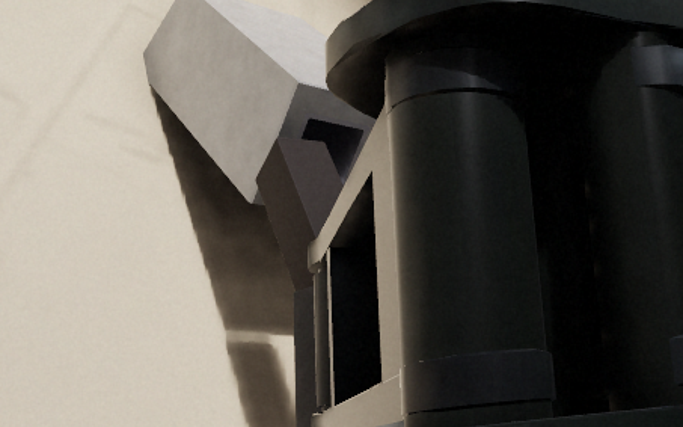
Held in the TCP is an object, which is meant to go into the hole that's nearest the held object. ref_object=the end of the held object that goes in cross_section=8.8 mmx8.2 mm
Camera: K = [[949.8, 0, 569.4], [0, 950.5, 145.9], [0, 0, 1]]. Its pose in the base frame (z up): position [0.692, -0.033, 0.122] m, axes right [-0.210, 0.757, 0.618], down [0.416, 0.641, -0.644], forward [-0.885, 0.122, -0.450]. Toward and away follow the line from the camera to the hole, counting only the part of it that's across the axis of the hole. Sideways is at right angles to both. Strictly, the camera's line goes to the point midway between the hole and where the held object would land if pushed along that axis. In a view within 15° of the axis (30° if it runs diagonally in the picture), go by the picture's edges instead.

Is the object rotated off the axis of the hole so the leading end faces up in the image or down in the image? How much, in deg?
up, 17°

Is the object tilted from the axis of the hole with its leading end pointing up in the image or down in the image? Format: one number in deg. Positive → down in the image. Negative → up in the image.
-17

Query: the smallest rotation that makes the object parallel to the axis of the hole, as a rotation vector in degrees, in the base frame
[15, -15, -1]

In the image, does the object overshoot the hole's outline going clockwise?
No.

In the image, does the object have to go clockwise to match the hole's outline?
Yes.

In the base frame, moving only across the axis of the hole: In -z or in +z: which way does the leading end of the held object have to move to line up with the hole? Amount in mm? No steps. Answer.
+z, 1 mm

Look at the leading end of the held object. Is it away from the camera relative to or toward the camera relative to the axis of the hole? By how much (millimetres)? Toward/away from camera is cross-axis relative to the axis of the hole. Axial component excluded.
toward, 6 mm

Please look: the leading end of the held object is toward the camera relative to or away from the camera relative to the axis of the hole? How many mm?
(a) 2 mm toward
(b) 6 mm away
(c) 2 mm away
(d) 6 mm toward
d

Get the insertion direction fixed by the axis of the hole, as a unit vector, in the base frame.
[-0.65, -0.62, -0.43]
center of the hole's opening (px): (325, 154)
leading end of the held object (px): (289, 159)
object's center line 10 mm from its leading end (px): (308, 209)
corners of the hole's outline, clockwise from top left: (309, 117), (364, 130), (340, 189), (284, 180)
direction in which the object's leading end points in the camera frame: [-0.43, -0.70, 0.57]
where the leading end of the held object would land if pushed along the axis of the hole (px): (282, 152)
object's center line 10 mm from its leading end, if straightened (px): (317, 188)
